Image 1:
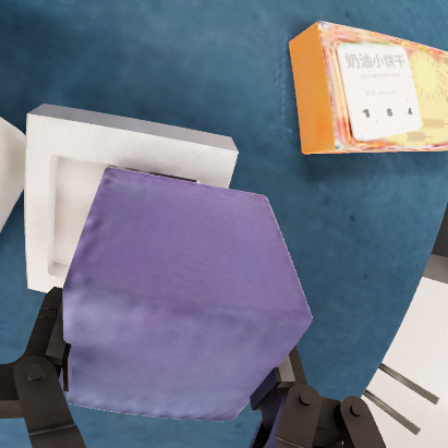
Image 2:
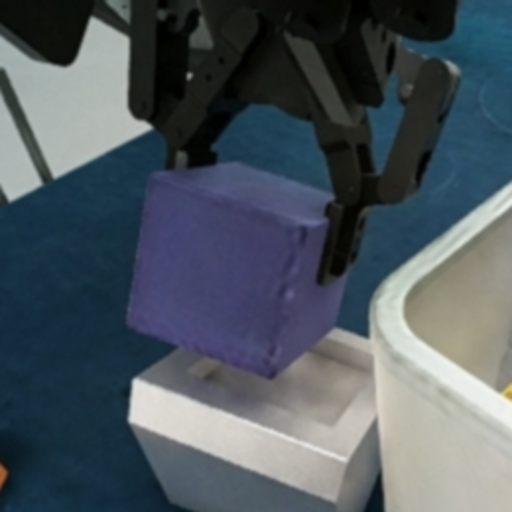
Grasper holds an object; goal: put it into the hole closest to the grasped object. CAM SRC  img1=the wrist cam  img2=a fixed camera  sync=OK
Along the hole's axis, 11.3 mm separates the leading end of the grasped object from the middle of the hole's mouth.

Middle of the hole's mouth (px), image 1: (115, 233)
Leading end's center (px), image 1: (172, 246)
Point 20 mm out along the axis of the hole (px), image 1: (109, 257)
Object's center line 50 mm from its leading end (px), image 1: (171, 331)
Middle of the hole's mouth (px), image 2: (293, 364)
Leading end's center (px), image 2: (238, 329)
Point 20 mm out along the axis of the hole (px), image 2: (301, 329)
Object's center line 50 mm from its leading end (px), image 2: (258, 231)
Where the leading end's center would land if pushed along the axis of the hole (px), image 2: (235, 350)
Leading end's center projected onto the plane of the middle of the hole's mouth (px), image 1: (172, 233)
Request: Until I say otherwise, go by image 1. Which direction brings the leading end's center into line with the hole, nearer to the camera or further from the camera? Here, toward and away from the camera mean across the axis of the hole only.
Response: Further
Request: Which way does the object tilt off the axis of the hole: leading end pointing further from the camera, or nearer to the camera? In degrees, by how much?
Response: Nearer, 4°
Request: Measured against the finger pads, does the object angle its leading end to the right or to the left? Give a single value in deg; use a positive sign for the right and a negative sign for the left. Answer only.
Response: 0
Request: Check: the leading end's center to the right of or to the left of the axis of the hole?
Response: Right
